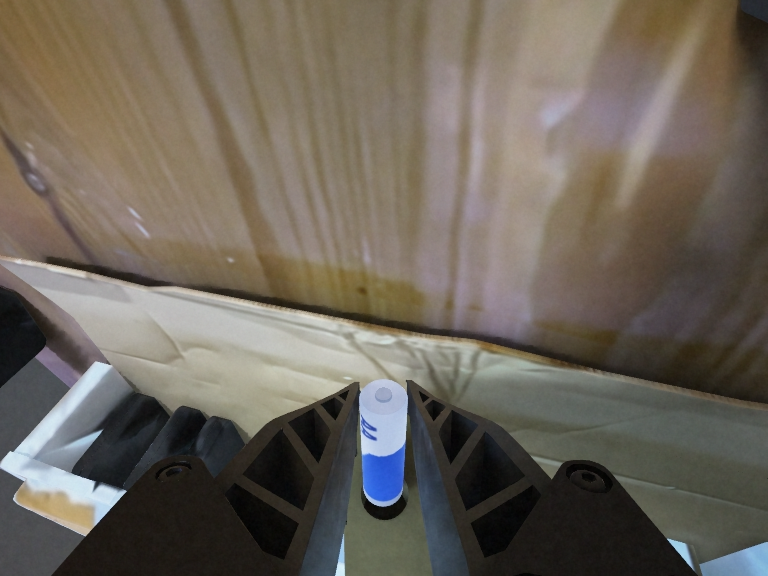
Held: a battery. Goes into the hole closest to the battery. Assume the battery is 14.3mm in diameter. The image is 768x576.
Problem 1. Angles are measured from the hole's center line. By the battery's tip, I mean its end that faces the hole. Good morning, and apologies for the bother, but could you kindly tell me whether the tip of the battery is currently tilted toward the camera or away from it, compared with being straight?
Toward

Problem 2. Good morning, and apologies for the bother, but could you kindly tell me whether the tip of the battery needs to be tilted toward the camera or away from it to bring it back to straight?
Away

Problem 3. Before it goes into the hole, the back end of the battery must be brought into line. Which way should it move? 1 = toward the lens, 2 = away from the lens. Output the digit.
1

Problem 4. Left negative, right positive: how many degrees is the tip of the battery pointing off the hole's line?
-2°

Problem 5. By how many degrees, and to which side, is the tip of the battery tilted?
2° to the left

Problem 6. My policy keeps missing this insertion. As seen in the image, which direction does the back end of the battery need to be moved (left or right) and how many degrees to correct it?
Left, 2 degrees
